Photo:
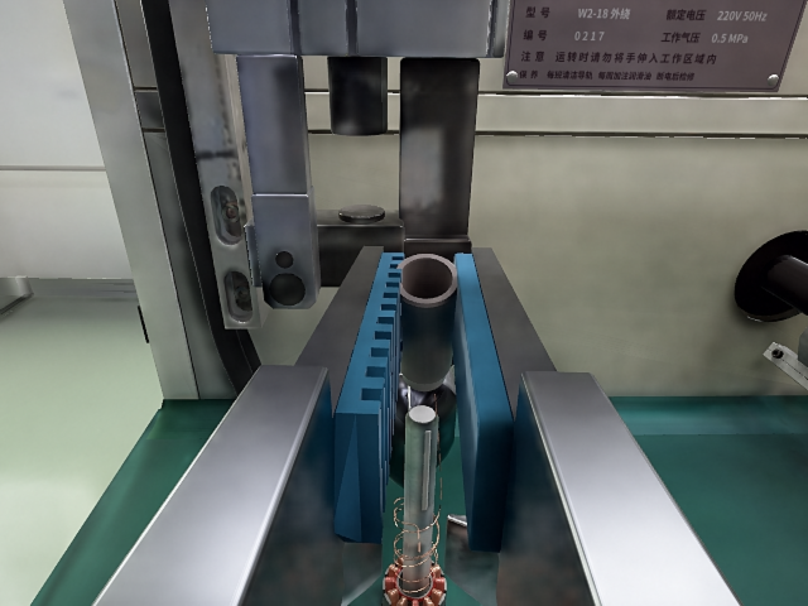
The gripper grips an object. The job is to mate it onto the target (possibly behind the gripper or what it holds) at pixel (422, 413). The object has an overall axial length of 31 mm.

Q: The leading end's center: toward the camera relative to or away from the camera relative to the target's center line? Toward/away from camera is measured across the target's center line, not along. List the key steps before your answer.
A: Leading end at [424, 371], target at [422, 413]
Gap along the axis ≈ 12.5 mm
Pushed straight on, it lands at [422, 419]
Its miss has a component of 5.3 px toward the camera
Scale that way ≈ 2.96 px/mm
Offset = 5.3 / 2.96 = 1.8 mm
Answer: Toward

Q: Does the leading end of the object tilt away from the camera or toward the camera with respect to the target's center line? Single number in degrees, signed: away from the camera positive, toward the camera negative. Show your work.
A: If it were straight, the object would be seen about 56° from end-on
It's seen about 29° from end-on
Its rear end leans 56 - 29 = 27° toward the camera, so its leading end points away from the camera
Answer: 27
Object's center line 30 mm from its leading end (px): [425, 279]
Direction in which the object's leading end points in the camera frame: [0.02, 0.60, 0.80]
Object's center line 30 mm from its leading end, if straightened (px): [429, 232]
